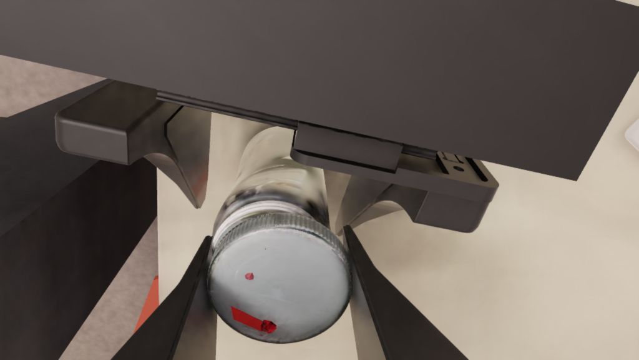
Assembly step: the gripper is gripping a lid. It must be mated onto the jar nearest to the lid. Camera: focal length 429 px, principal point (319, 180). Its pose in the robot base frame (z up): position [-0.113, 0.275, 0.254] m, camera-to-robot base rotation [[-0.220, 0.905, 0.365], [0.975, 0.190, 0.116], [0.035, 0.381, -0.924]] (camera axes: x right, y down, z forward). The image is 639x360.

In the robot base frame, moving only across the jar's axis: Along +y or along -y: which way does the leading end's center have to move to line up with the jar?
-y
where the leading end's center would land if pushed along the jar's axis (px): (282, 266)
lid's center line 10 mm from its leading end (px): (280, 289)
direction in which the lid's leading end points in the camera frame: [-0.03, -0.41, 0.91]
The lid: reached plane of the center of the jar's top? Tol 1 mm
no
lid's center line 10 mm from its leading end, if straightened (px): (280, 288)
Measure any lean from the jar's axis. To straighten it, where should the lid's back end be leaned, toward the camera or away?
It should be leaned toward the camera.
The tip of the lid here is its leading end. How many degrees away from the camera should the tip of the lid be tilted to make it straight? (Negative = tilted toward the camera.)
2°
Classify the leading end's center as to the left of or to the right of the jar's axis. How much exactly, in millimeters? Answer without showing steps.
right, 4.9 mm
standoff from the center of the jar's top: 3.8 mm
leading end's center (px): (281, 272)
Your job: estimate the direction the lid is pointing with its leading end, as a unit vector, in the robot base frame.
[-0.03, 0.00, -1.00]
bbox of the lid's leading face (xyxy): [211, 211, 350, 326]
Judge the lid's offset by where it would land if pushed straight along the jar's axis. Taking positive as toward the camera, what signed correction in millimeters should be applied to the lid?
+0.9 mm
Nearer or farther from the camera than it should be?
farther
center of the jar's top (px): (269, 263)
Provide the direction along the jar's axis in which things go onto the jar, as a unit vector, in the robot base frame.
[0.00, 0.00, -1.00]
